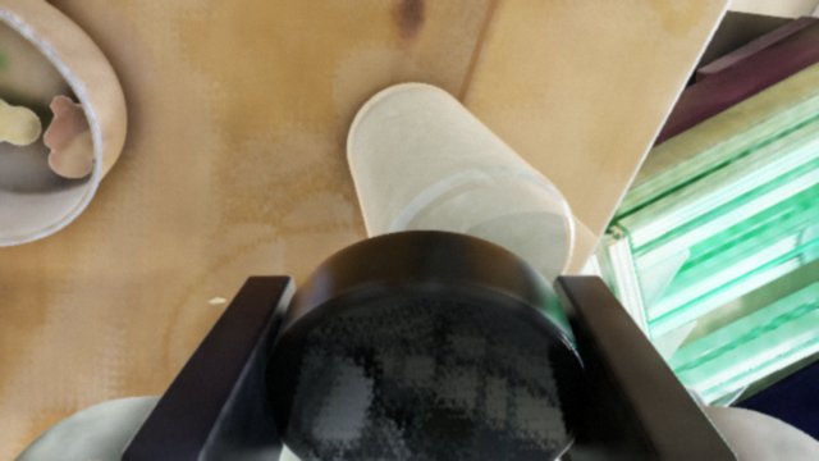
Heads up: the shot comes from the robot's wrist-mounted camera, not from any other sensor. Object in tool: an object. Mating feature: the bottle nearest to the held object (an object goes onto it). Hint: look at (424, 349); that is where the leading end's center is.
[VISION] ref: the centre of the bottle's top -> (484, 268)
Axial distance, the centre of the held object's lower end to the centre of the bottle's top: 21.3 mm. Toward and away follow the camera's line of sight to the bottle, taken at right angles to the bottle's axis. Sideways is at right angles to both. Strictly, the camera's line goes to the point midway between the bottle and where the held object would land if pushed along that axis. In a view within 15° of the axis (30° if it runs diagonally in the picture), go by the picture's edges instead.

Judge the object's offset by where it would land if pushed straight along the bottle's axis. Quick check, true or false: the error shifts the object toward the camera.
True

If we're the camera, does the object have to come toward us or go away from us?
away from us

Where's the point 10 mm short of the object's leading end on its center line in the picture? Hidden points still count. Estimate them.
(424, 401)

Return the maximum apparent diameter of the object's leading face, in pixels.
283

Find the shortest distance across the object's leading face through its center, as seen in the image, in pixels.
207

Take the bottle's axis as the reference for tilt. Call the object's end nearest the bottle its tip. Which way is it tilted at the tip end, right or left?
right

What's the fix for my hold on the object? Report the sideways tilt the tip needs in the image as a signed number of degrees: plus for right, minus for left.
-13°

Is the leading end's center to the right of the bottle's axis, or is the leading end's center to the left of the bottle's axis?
left

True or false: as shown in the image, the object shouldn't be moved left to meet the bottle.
True

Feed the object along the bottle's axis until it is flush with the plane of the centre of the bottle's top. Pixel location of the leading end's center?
(399, 272)

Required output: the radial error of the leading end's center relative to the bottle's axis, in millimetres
18.1
